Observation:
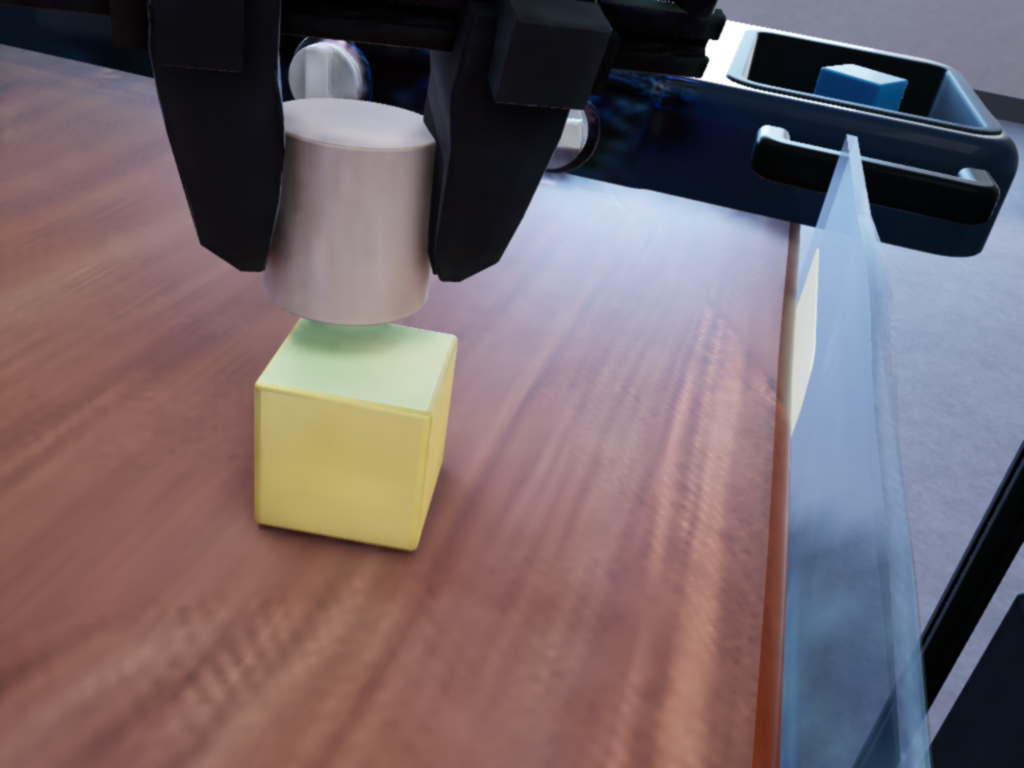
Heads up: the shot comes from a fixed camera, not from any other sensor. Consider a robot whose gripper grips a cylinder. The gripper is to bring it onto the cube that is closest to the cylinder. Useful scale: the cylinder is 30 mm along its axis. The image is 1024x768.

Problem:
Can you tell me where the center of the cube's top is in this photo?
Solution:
[363, 356]
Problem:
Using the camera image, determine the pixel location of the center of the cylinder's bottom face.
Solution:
[346, 289]
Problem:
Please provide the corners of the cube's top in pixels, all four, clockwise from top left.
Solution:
[304, 306], [460, 333], [432, 416], [251, 383]
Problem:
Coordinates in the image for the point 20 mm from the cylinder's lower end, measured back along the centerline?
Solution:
[352, 181]
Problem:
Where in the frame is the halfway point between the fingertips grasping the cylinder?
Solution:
[350, 227]
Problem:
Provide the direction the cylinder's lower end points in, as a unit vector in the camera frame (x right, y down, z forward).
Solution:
[-0.14, 0.86, 0.49]
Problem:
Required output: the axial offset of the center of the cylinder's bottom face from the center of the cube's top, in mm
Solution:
8.5
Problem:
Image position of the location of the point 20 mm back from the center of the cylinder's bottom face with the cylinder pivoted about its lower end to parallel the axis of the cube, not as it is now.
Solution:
[352, 182]
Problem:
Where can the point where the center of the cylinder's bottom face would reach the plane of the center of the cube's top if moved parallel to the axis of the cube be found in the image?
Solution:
[344, 331]
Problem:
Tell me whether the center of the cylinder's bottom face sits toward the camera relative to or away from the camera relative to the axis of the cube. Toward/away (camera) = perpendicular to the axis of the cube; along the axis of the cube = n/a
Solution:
away
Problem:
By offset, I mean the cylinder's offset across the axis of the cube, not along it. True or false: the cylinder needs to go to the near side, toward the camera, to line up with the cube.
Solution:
True
